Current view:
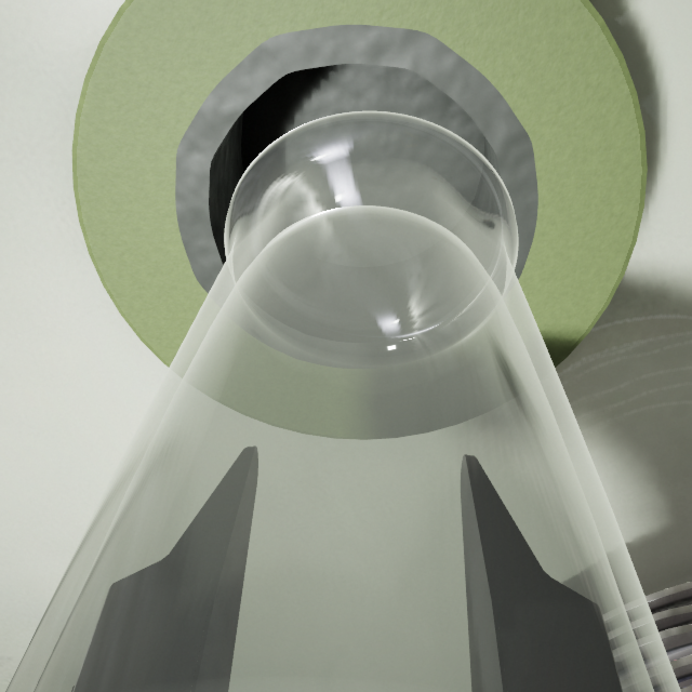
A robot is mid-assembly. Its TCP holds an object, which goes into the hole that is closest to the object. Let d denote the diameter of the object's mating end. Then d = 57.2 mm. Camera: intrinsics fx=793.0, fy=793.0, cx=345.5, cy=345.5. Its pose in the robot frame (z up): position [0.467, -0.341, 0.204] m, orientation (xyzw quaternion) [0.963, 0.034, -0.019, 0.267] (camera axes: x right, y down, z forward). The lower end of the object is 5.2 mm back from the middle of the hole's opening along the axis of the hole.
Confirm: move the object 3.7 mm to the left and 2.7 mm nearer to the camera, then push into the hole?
Not yet. Tilt the object's rear end 12 degrees nearer to the camera, pivoting on its leading end. Then make that move, and push it straight in.

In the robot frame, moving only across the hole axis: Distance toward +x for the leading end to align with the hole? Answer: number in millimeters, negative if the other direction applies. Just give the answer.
-3.7

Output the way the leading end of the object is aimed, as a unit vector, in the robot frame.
[-0.02, 0.20, -0.98]

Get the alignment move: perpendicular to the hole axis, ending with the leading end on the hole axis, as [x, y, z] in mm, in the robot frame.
[-3.7, 2.8, 0.0]

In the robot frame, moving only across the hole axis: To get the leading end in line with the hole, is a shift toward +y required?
Yes

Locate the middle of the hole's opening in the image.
(354, 214)

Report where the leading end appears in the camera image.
(370, 239)

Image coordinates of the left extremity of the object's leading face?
(231, 227)

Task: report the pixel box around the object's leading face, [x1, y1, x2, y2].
[231, 108, 511, 341]

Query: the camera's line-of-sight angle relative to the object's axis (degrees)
35 degrees

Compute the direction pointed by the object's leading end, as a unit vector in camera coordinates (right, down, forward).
[0.05, -0.68, 0.73]

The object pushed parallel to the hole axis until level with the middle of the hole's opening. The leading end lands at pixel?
(371, 228)

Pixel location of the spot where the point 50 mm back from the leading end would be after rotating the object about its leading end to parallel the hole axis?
(360, 375)
